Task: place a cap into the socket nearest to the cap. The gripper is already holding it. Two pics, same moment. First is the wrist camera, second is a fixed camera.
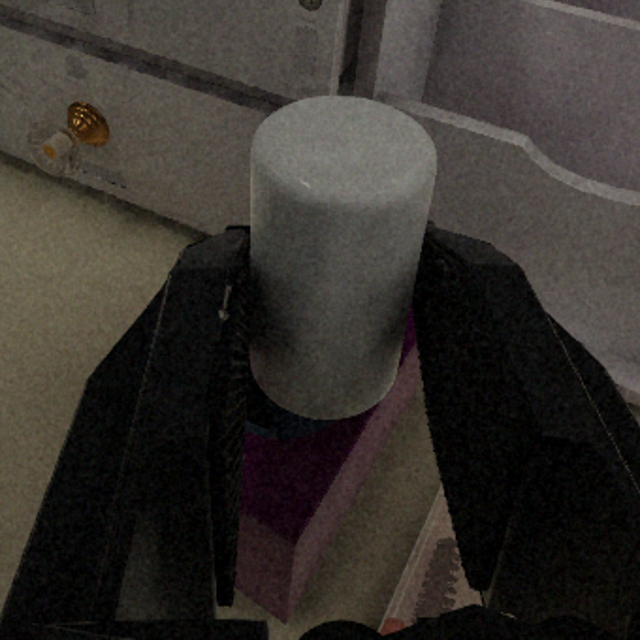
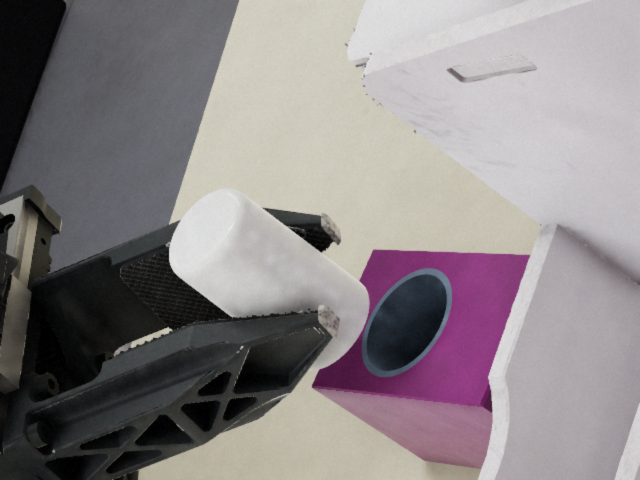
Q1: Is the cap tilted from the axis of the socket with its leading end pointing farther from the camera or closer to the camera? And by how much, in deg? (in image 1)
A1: Closer, 3°
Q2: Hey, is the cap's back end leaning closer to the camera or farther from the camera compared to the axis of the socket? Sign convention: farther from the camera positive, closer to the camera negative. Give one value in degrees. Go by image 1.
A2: 3
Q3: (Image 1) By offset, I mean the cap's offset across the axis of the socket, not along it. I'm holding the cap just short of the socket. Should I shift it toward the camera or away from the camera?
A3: I should shift it away from the camera.
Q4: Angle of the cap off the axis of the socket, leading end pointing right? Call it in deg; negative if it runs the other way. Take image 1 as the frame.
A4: 1
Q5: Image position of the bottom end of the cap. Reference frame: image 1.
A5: (323, 354)
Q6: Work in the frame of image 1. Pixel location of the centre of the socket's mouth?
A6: (283, 366)
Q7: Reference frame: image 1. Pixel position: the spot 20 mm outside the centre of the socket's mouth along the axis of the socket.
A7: (287, 298)
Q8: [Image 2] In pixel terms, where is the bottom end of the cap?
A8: (330, 325)
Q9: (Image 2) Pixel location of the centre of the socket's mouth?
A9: (406, 322)
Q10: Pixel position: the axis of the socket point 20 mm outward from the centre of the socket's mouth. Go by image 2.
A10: (346, 281)
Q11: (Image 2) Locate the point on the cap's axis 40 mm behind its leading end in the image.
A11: (210, 235)
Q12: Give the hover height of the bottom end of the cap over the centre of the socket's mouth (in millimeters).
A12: 16 mm
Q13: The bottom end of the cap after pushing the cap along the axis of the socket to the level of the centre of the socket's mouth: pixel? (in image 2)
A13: (379, 358)
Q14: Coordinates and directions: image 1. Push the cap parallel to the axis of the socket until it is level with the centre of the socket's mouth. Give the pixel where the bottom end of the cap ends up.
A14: (317, 407)
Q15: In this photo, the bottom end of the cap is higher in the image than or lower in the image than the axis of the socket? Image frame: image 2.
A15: Lower
